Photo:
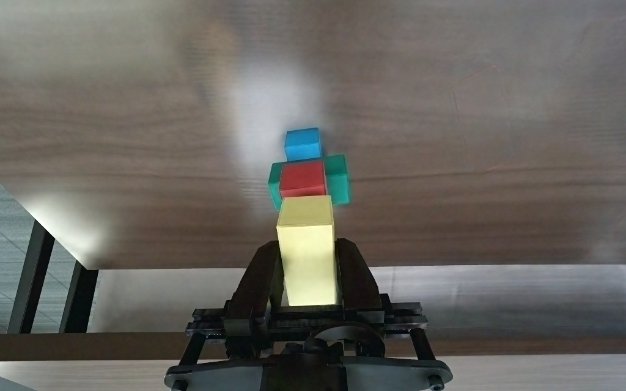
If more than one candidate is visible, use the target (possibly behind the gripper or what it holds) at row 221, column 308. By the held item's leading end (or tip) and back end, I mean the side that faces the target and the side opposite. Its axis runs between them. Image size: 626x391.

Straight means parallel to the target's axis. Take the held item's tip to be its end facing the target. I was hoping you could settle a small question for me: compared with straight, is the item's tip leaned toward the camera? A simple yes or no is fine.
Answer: No
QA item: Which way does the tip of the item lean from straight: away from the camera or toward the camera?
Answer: The tip leans 9.9° away from the camera.
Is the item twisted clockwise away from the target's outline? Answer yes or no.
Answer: Yes
